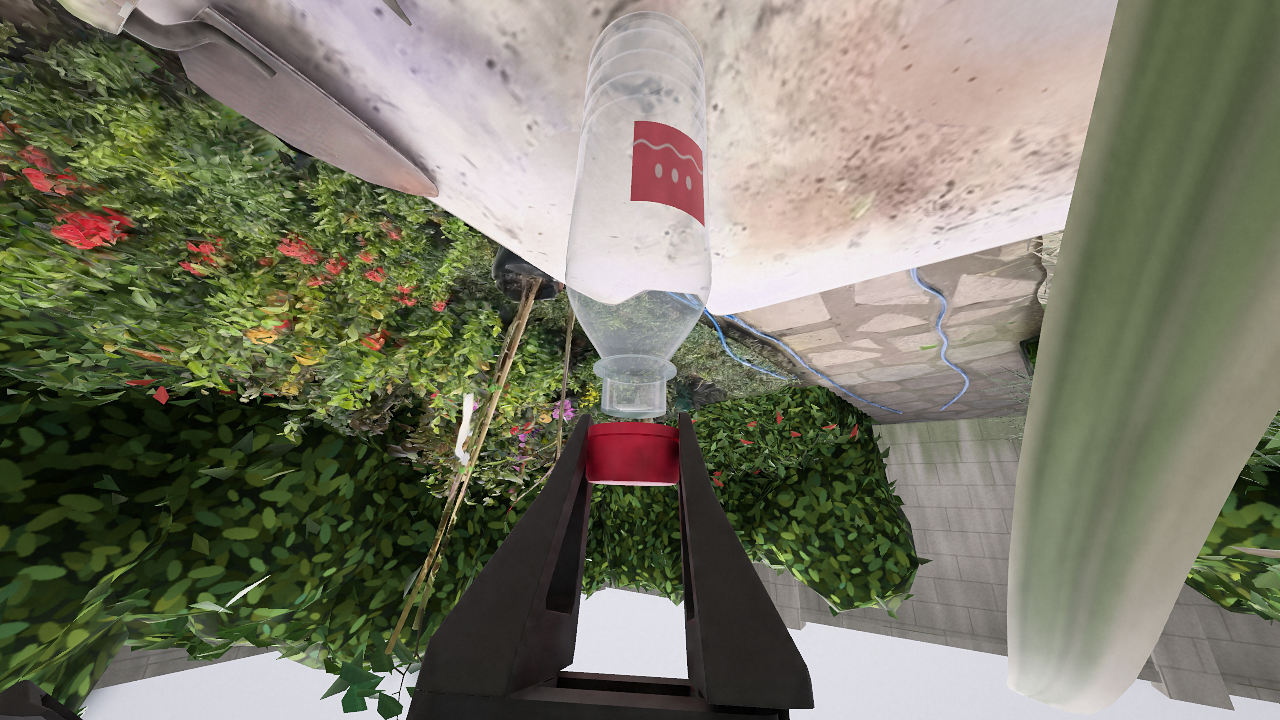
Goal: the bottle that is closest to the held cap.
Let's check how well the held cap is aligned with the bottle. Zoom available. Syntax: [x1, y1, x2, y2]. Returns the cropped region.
[540, 350, 680, 490]
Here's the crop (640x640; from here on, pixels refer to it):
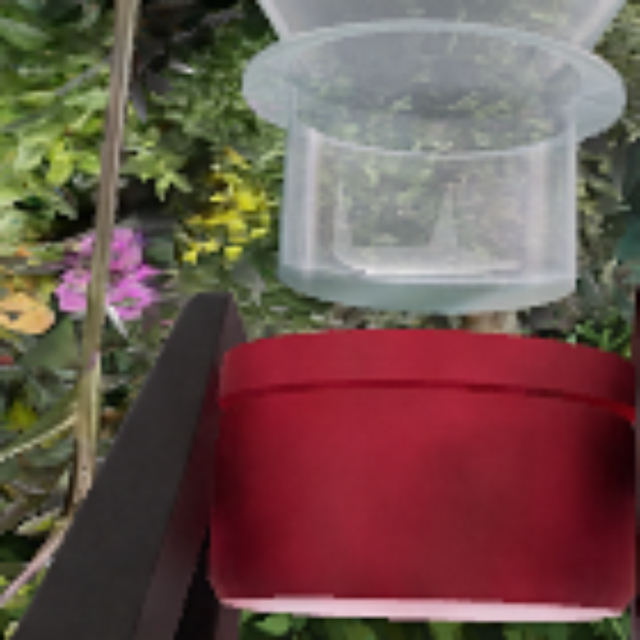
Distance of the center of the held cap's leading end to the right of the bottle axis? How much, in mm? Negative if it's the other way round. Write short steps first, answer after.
Leading end at (429, 367), bottle at (426, 281)
Gap along the axis ≈ 8.8 mm
Pushed straight on, it lands at (433, 255)
Its miss has a component of 5.9 px right
Scale that way ≈ 12.34 px/mm
Offset = 5.9 / 12.34 = 0.5 mm
So: +0.5
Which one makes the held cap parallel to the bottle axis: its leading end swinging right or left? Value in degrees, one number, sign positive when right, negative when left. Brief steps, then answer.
Leading end at (429, 367)
10 mm back along its center line: (425, 501)
If it were straight, that would be at (424, 500)
The difference has a component of 0.8 px right
At about 13.33 px/mm, that's 0.8 / 13.33 = 0.1 mm
Its tail end leans asin(0.1 / 10) = 1° that way, so its leading end points left
So: +1
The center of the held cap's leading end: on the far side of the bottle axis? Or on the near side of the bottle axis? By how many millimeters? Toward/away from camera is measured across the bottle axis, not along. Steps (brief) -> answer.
Leading end at (429, 367), bottle at (426, 281)
Gap along the axis ≈ 8.8 mm
Pushed straight on, it lands at (433, 255)
Its miss has a component of 26.8 px to the near side
Scale that way ≈ 2.86 px/mm
Offset = 26.8 / 2.86 = 9.4 mm
So: near side, 9.4 mm
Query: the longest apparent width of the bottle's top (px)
300 px
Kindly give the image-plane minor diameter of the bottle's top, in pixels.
68 px
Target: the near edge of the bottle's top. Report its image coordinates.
(427, 244)
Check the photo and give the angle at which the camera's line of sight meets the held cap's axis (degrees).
81°
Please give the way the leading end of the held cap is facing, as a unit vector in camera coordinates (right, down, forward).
[0.03, -0.94, 0.33]
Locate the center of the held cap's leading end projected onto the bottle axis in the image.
(422, 387)
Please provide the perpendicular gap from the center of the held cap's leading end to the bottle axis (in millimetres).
9.4 mm
